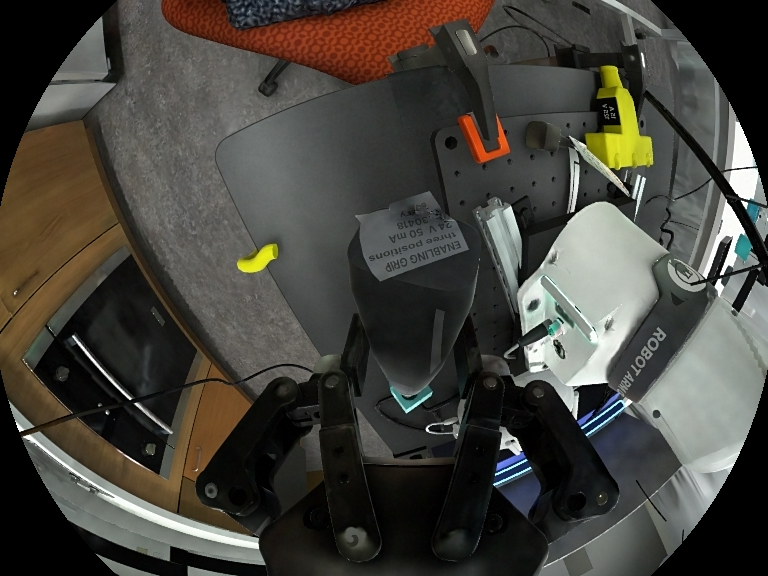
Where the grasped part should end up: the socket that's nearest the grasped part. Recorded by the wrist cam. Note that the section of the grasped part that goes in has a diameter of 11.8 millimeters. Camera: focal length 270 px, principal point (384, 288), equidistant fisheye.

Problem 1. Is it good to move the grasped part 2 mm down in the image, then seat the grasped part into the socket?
No. That move goes the wrong way. Shift the grasped part 2 mm up in the image. Then guide it straight in.

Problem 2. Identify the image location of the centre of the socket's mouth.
(409, 392)

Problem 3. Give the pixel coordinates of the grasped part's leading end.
(407, 392)

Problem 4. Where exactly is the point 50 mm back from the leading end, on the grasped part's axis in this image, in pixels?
(408, 380)

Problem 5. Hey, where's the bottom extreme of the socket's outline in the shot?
(409, 400)

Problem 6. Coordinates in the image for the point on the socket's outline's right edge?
(417, 391)

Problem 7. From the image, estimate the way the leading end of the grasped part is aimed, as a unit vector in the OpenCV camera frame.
[0.06, 0.57, 0.82]

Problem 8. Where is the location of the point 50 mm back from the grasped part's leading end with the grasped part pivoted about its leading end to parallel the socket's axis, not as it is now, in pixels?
(407, 381)

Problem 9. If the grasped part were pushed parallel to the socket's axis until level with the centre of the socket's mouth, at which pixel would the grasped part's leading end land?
(407, 394)
